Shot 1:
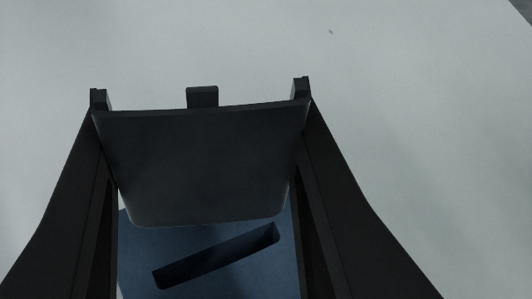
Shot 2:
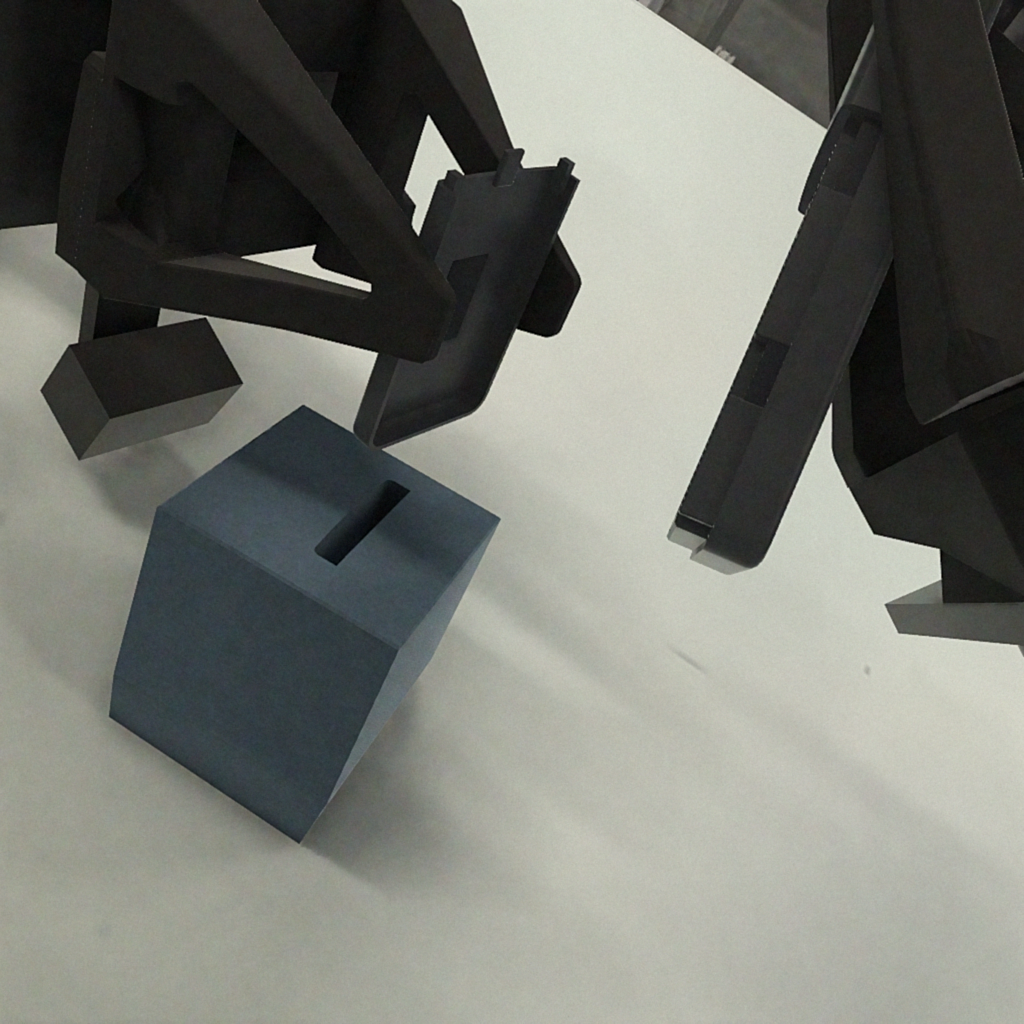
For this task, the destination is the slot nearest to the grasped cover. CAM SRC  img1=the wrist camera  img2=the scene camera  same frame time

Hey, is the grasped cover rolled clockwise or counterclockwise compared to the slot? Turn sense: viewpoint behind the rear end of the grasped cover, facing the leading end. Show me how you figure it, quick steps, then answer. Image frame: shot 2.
Across its leading end, its midline runs from x=405, y=415 to x=425, y=432
Matched to the slot, that would run from x=403, y=416 to x=427, y=430
So it's rolled about 17° clockwise
Final answer: clockwise
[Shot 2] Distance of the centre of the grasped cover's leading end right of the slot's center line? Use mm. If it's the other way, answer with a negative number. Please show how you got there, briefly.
Leading end at x=415, y=423, slot at x=363, y=518
Gap along the axis ≈ 29.2 mm
Pushed straight in, it lands at x=373, y=525
Its miss has a component of 12.3 px right
Scale that way ≈ 4.39 px/mm
Offset = 12.3 / 4.39 = 2.8 mm
Final answer: 2.8
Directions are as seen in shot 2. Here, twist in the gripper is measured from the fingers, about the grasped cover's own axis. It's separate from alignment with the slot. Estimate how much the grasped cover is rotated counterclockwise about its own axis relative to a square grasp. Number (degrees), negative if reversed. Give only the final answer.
1
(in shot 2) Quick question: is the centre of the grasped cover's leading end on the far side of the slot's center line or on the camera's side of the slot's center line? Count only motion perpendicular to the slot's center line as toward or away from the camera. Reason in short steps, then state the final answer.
Shot 2: leading end at x=415, y=423, slot at x=363, y=518
Shot 1: leading end at x=207, y=214, slot at x=218, y=256
Let g be the gap along the axis, d the offset away from shot 2's camera, and s the offset to the right in shot 2
s ≈ 2.8 mm
In shot 2 it looks 22.9 mm out along the axis: 0.8 g + 0.59 d = 22.9
In shot 1 it looks -0.3 mm across the axis (right is positive): -0.91 d - 0.41 s = -0.3
Solving: g = 29.3 mm, d = -0.9 mm
Final answer: camera's side
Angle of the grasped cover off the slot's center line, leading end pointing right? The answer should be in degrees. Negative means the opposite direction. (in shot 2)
1
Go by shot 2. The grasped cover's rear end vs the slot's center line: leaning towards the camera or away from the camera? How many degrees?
towards, 3°
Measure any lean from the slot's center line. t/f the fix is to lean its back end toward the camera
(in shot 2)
false
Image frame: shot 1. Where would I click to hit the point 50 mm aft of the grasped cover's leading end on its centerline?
x=203, y=118
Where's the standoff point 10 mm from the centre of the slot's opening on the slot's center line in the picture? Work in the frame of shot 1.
x=216, y=246
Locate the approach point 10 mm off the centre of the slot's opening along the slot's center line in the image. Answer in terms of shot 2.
x=376, y=485
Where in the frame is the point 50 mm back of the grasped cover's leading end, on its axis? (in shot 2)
x=496, y=216
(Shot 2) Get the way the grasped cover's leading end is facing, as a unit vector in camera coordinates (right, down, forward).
[-0.36, 0.73, 0.59]
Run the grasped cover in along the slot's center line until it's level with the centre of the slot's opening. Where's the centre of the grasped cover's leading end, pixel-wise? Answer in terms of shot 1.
x=214, y=247
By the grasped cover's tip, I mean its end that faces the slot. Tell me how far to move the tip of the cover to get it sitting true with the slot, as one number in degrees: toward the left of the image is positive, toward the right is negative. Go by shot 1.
-3°
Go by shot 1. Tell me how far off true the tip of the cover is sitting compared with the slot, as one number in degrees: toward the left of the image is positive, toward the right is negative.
3°
